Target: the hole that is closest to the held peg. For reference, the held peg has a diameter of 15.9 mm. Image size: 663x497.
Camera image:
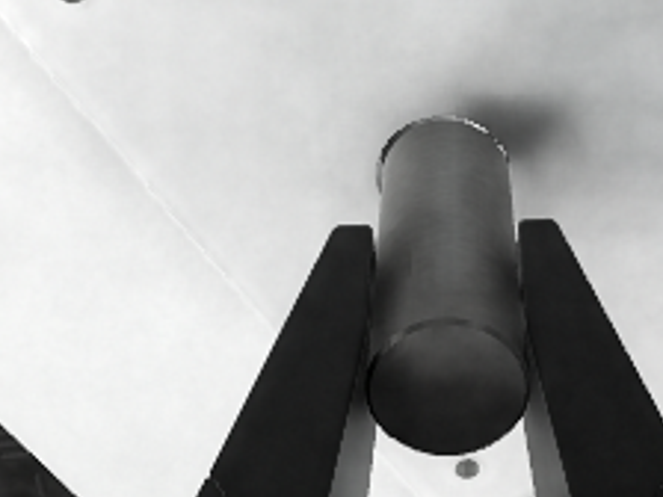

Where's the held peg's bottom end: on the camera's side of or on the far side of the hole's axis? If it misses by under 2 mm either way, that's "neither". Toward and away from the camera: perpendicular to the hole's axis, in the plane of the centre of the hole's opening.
Camera's side
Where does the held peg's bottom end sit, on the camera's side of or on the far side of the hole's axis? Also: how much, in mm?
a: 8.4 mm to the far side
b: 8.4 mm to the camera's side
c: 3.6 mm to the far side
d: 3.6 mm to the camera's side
d
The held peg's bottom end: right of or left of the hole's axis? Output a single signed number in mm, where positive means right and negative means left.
0.4
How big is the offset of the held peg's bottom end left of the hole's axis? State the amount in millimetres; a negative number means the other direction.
-0.4
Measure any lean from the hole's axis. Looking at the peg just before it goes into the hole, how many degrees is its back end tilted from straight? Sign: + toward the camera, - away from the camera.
+5°
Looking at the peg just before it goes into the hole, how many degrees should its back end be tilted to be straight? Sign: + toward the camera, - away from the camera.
-5°
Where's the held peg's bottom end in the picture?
(446, 176)
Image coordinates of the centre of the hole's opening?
(443, 175)
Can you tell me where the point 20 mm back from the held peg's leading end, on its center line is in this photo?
(446, 250)
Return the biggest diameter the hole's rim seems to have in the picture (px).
131 px
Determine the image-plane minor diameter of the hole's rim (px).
113 px
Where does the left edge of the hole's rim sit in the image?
(376, 177)
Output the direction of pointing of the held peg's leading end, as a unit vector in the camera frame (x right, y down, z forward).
[-0.08, -0.45, 0.89]
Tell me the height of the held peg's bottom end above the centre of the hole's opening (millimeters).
6.6 mm
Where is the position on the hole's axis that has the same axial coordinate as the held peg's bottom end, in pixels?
(443, 200)
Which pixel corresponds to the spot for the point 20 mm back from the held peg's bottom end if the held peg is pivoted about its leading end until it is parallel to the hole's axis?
(449, 263)
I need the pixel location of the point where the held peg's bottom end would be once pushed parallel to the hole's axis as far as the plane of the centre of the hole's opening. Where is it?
(445, 151)
